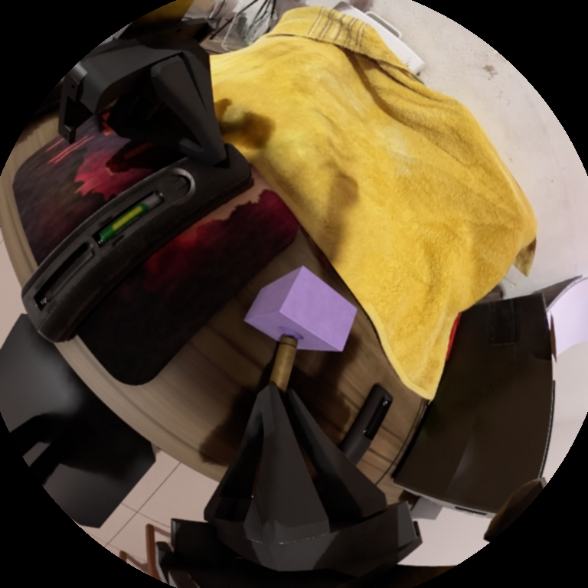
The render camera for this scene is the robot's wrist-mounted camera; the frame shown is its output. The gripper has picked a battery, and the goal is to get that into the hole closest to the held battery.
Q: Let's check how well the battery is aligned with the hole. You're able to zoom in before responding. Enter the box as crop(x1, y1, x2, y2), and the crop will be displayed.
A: crop(240, 300, 340, 400)
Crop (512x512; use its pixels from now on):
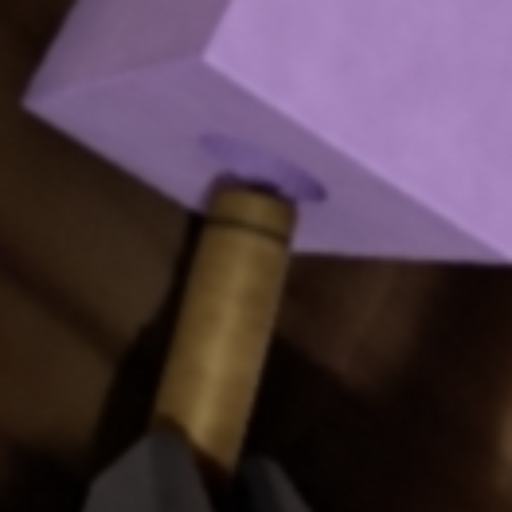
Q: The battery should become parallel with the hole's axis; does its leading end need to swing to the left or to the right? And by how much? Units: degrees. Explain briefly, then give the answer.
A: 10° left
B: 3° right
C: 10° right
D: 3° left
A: Leading end at x=259, y=190
20 mm back along its center line: x=214, y=359
If it were straight, that would be at x=184, y=348
The difference has a component of 32.4 px to the right
At about 9.07 px/mm, that's 32.4 / 9.07 = 3.6 mm
Its back end leans asin(3.6 / 20) = 10° that way, so its leading end points to the left
Answer: C
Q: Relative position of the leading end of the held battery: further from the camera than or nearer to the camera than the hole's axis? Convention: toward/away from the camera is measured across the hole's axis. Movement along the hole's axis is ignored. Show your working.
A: Leading end at x=259, y=190, hole at x=262, y=168
Gap along the axis ≈ 1.3 mm
Pushed straight in, it lands at x=263, y=181
Its miss has a component of 10.7 px further from the camera
Scale that way ≈ 2.17 px/mm
Offset = 10.7 / 2.17 = 4.9 mm
Answer: Further
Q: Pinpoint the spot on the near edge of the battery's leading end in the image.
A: x=263, y=181
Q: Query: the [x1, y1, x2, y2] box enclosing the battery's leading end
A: [217, 175, 301, 204]
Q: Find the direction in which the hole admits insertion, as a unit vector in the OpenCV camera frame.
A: [0.41, -0.82, 0.41]
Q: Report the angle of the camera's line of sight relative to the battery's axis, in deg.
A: 77
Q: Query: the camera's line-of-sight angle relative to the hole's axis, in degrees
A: 76
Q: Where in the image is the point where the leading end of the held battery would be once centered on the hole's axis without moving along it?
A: x=257, y=178
